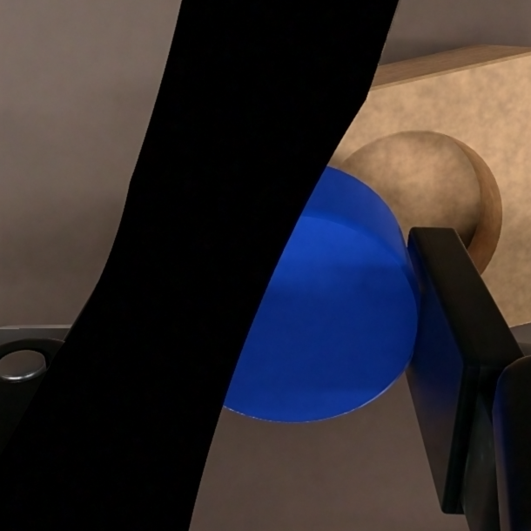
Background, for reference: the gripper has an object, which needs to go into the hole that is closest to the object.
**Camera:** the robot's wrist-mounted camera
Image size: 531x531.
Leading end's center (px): (291, 268)
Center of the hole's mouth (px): (408, 229)
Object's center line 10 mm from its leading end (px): (290, 301)
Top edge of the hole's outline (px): (415, 130)
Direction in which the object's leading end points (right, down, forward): [0.03, -0.49, 0.87]
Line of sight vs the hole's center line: 26°
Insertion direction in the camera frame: [-0.13, -0.33, 0.94]
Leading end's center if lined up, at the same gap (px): (441, 259)
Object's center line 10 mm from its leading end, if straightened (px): (301, 291)
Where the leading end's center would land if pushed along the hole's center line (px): (277, 236)

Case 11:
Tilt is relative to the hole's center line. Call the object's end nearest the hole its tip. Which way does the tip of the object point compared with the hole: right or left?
Right

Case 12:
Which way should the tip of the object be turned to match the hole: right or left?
Left

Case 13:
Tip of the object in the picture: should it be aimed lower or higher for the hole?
lower

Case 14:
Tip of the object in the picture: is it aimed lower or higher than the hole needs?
higher

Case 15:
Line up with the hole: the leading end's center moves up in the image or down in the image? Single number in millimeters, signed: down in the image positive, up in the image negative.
-0.4
